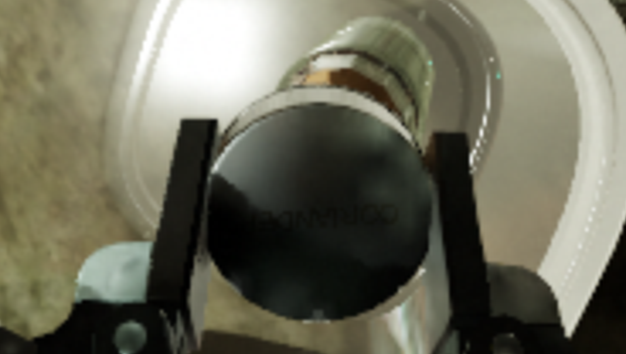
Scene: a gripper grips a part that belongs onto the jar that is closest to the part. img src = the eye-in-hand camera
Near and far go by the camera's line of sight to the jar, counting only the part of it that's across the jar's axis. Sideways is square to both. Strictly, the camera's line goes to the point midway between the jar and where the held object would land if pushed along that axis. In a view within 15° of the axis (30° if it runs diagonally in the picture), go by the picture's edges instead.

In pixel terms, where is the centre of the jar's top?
[335, 136]

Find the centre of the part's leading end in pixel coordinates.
[317, 190]

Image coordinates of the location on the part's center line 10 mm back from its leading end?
[317, 208]

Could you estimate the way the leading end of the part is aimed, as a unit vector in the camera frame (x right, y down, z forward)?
[0.00, -0.24, 0.97]

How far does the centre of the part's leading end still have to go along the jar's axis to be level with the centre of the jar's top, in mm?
Hard to tell from this far: probably 28 to 47 mm. A closer look would settle it.

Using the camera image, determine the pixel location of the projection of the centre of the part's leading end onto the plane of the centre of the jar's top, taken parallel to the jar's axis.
[342, 144]

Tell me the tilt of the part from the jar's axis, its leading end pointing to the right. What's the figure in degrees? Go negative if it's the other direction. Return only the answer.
-10

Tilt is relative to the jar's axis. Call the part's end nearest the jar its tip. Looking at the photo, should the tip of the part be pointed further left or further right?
It should be pointed further right.
